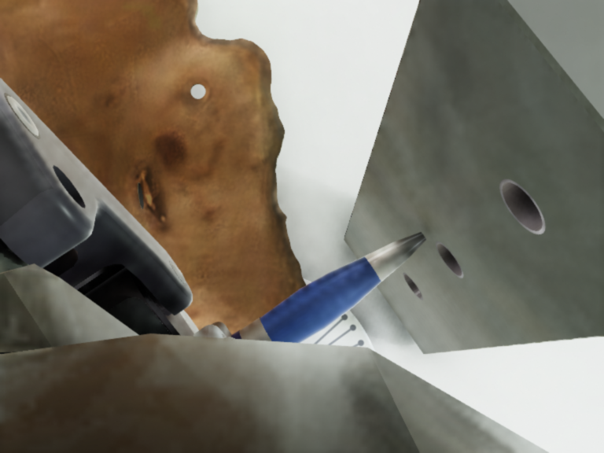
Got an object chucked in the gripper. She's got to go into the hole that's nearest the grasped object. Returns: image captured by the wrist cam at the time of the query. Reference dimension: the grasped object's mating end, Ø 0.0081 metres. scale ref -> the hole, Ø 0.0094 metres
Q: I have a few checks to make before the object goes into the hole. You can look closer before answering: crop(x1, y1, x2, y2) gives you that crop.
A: crop(300, 150, 480, 330)
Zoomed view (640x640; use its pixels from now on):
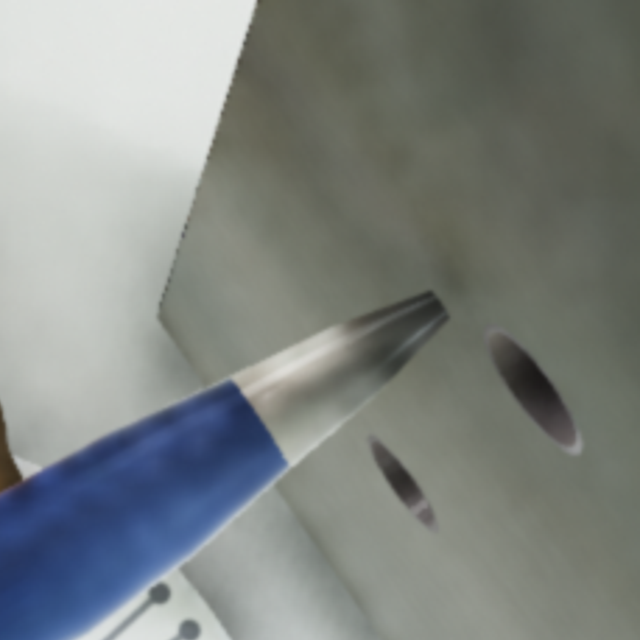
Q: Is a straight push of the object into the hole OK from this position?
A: Not yet. Swing the object's tail end 7° closer to the camera, pivoting on its leading end. Shift the object 8.3 mm down in the image and 1.6 mm closer to the camera. Then slide it straight in.
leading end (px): (440, 304)
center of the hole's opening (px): (532, 389)
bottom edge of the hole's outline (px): (572, 446)
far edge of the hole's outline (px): (516, 398)
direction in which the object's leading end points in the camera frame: [0.84, -0.55, -0.01]
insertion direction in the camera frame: [0.83, -0.55, 0.11]
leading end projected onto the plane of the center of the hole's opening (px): (456, 293)
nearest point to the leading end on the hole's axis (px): (515, 400)
